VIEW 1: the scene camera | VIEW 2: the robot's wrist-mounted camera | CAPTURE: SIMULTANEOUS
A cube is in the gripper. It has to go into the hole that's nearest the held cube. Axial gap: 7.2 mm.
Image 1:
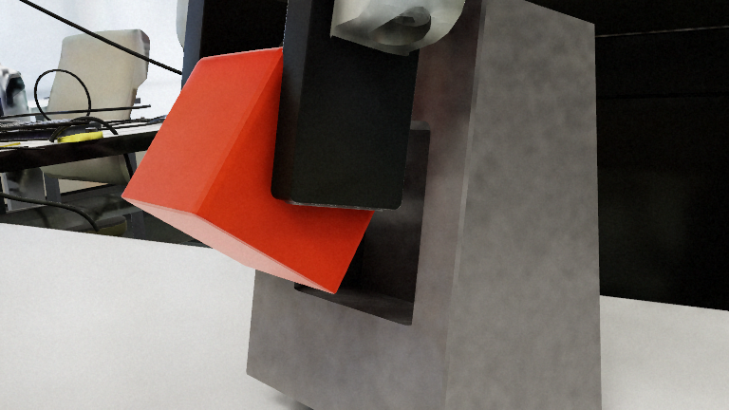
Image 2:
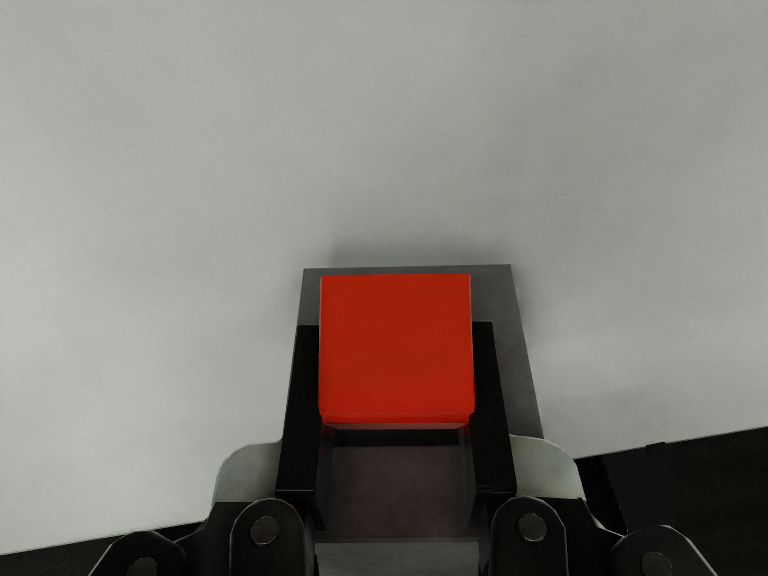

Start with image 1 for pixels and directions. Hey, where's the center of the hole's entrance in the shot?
(356, 213)
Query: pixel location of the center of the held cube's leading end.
(324, 208)
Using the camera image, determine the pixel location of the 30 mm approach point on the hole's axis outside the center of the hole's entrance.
(212, 206)
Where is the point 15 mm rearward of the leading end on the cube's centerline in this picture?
(262, 167)
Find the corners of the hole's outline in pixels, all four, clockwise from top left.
(309, 118), (432, 120), (411, 327), (293, 289)
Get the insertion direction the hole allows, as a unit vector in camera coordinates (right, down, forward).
[0.77, 0.05, 0.63]
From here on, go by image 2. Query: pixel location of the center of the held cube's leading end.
(396, 367)
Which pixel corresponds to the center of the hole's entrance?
(395, 380)
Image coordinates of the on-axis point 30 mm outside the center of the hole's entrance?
(392, 305)
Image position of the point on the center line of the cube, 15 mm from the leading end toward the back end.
(396, 357)
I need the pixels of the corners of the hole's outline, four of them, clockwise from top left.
(328, 326), (461, 323), (474, 445), (318, 447)
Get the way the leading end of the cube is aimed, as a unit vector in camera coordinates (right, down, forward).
[0.02, 0.27, 0.96]
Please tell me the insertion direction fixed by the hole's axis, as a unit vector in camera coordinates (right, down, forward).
[0.03, 0.65, 0.76]
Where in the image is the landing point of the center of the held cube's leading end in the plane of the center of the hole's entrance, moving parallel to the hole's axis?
(396, 383)
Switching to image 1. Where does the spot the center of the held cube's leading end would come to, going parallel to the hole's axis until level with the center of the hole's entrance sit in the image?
(355, 210)
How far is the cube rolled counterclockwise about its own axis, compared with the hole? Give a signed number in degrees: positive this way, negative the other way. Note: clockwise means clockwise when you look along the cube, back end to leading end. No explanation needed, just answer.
0
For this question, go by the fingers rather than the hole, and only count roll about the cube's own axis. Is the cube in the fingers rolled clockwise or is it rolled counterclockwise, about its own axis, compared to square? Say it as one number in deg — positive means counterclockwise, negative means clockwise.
0
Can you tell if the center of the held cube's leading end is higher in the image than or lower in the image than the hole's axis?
higher
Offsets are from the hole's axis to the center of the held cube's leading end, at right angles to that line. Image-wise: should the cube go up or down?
Down
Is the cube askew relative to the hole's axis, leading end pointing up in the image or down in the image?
down
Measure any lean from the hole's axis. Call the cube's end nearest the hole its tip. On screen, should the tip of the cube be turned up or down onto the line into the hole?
up
